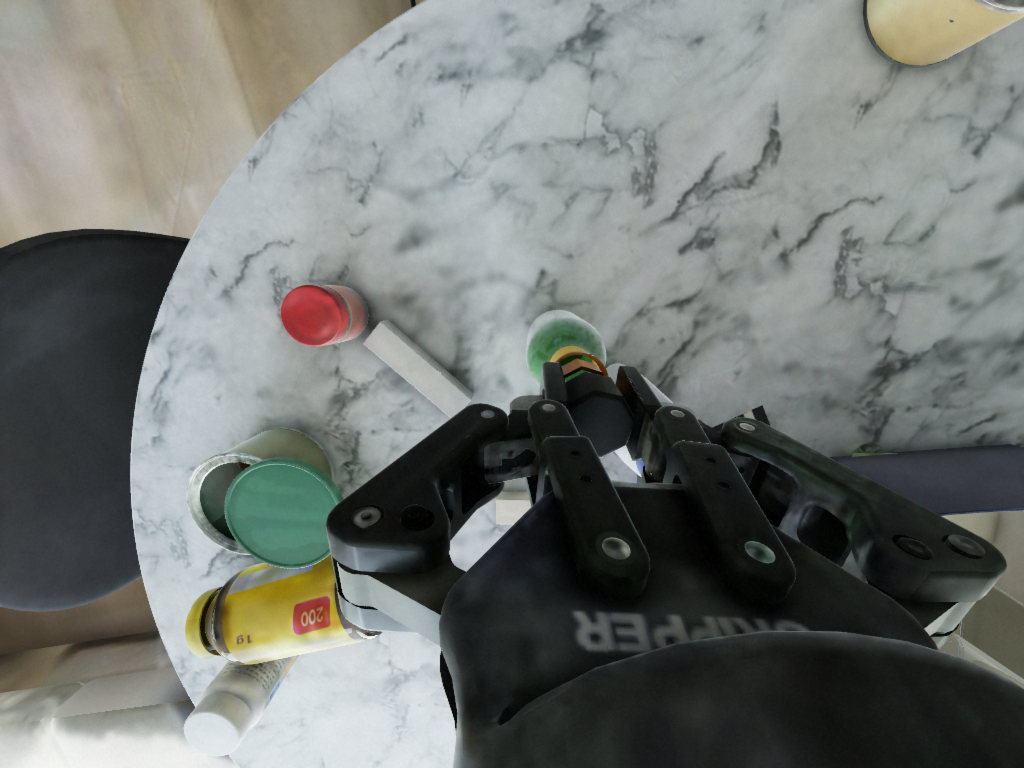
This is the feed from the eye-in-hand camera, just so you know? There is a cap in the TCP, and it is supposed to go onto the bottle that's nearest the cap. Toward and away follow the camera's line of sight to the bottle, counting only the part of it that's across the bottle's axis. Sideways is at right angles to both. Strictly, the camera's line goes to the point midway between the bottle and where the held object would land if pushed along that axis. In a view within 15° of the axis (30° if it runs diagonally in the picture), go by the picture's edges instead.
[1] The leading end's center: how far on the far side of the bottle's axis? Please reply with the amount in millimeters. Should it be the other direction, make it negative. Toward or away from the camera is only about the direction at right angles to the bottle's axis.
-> 3.3
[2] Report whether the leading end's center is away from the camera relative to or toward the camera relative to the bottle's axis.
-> away
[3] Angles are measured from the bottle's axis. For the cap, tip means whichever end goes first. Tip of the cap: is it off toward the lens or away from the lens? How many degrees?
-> Toward the lens, 9°
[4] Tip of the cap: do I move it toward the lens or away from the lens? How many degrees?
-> Away from the lens, 9°
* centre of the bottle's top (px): (583, 392)
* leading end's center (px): (587, 401)
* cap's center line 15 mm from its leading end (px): (594, 418)
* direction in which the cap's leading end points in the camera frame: [-0.01, -0.37, 0.93]
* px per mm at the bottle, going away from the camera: 2.4
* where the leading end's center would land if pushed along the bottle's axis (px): (586, 400)
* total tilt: 9°
